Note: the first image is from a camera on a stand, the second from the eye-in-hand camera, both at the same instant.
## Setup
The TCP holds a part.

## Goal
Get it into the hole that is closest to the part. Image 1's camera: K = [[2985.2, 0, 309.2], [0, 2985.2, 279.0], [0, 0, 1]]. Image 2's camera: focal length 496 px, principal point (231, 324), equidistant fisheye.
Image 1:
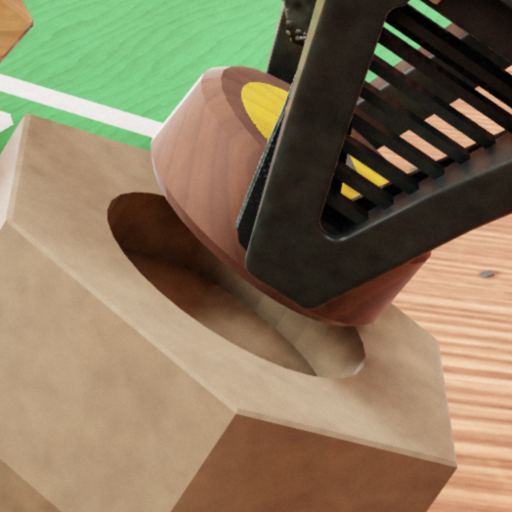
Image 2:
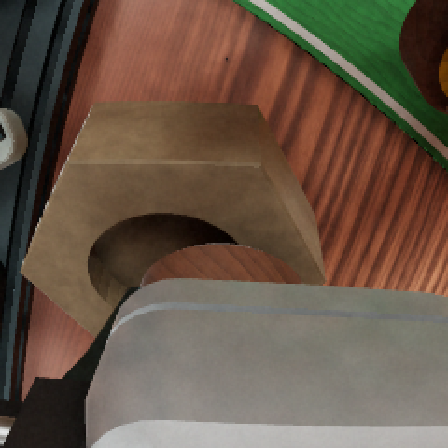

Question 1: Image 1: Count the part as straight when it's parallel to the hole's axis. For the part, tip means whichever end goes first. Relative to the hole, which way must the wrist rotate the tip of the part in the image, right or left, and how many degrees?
Right, 6 degrees
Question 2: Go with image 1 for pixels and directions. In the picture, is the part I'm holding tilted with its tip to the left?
Yes
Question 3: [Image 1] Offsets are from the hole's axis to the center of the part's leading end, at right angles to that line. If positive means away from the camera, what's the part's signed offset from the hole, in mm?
+17.6 mm
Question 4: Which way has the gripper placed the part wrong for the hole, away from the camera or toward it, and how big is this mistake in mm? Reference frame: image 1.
Away from the camera, 17.6 mm.
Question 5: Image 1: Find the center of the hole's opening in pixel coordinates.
(237, 283)
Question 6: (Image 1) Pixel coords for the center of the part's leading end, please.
(258, 236)
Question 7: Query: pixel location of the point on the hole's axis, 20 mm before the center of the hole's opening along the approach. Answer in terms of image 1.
(297, 192)
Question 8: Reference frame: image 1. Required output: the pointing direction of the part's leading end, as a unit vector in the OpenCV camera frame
[-0.61, 0.73, 0.32]
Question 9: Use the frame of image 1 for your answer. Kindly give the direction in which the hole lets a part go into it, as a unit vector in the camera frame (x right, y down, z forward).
[-0.52, 0.79, 0.33]
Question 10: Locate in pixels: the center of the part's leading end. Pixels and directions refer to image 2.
(223, 291)
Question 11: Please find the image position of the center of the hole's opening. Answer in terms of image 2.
(168, 276)
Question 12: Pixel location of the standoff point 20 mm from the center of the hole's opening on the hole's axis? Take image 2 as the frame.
(162, 326)
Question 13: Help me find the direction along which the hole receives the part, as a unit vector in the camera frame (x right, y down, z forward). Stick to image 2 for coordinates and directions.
[0.01, -0.80, 0.61]
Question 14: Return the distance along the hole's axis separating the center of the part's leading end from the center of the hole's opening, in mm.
3.4
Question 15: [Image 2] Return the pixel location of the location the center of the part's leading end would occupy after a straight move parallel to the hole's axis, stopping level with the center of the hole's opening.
(223, 283)
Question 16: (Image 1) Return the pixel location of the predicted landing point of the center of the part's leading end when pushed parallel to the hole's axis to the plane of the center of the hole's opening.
(248, 250)
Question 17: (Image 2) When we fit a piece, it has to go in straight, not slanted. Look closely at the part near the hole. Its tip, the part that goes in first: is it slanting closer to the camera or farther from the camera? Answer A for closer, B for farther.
A
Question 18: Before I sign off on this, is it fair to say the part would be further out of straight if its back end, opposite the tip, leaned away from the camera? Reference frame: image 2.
Yes
